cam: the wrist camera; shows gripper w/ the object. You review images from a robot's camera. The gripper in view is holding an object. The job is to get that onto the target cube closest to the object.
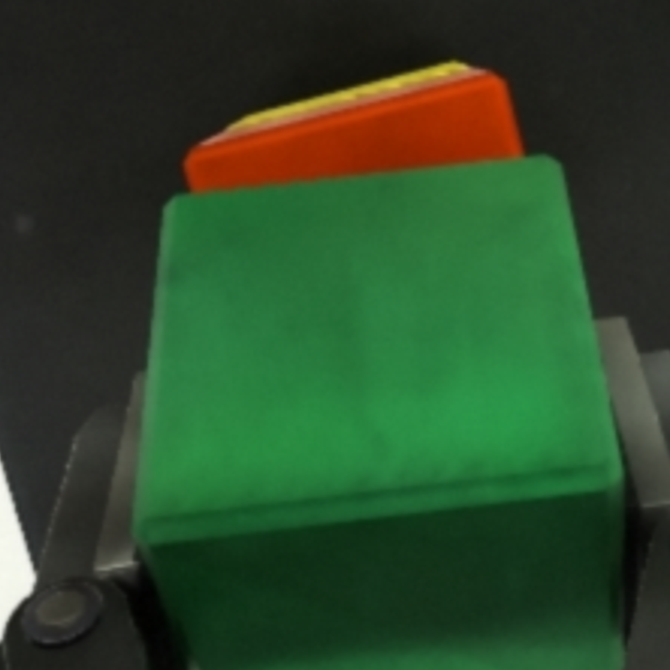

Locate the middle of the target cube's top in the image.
(384, 270)

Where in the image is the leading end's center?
(384, 297)

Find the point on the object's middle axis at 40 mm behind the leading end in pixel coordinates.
(398, 555)

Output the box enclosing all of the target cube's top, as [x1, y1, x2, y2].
[183, 74, 578, 465]

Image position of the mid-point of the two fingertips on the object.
(391, 383)

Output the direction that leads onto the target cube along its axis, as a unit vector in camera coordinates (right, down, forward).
[-0.08, -0.07, 0.99]

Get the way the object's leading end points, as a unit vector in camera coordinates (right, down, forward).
[-0.10, -0.66, 0.74]

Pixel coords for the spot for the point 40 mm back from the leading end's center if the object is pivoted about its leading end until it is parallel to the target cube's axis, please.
(384, 363)

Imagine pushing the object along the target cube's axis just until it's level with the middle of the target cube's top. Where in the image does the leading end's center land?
(383, 272)

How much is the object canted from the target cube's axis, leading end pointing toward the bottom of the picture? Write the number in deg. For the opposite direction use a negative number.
-37

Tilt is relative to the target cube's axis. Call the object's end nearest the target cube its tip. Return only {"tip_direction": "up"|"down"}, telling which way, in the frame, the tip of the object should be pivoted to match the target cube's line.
{"tip_direction": "down"}

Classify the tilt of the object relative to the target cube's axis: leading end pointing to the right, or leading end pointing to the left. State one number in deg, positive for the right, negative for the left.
-2

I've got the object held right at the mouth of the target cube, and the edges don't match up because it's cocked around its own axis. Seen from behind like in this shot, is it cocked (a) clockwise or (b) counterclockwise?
a

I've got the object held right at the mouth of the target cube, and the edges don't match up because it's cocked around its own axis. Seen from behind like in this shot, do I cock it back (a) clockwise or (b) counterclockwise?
b

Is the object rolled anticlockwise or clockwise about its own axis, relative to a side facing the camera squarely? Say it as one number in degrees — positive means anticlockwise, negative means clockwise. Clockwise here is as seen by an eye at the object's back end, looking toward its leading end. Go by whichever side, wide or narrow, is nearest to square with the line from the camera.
4

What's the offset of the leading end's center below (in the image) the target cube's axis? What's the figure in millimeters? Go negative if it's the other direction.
0
